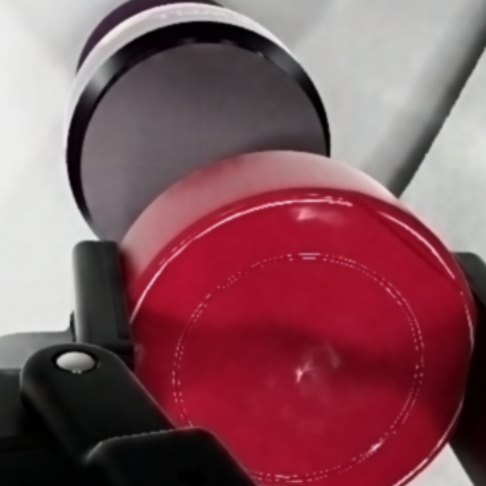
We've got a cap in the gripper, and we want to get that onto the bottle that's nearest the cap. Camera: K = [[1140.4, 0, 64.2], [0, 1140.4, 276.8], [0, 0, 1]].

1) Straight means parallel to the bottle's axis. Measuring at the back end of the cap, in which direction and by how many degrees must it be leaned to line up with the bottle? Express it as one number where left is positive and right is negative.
+3°

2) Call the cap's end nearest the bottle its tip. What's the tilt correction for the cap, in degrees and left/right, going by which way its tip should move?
3° right

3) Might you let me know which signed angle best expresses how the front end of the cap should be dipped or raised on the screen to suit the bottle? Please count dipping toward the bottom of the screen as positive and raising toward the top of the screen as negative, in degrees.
+3°

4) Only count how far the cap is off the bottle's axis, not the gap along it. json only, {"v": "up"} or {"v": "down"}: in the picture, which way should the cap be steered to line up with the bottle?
{"v": "up"}

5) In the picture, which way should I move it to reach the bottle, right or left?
left

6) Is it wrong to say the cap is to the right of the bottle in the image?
No

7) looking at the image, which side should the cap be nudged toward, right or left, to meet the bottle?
left
